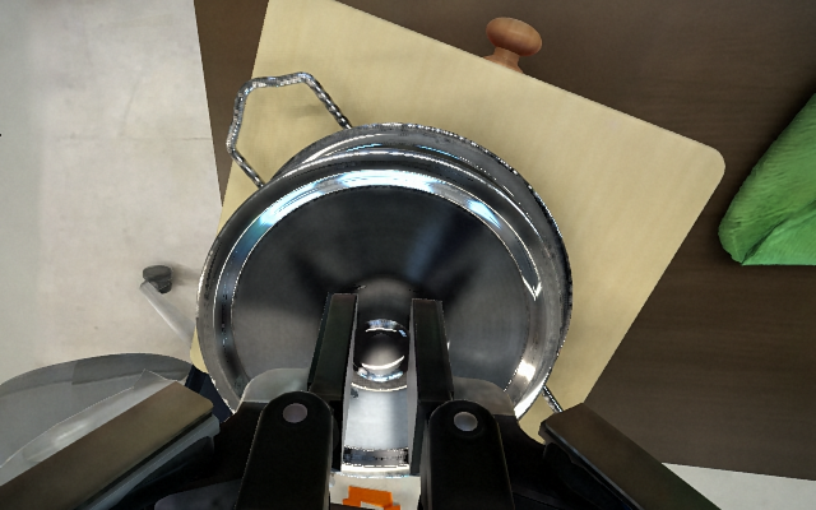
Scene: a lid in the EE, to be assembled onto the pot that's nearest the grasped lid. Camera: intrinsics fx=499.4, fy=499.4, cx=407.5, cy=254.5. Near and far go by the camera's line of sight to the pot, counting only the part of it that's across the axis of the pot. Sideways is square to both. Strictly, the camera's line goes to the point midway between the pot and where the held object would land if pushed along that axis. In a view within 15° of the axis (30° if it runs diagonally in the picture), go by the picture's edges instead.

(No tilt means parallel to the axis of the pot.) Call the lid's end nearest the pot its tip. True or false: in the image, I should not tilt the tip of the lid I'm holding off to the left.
True
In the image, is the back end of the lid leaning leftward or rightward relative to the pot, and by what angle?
Rightward, 12°
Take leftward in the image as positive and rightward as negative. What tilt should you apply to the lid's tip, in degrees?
-12°
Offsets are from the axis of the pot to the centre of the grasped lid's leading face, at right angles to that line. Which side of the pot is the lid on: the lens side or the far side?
the far side
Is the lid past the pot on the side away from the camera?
Yes
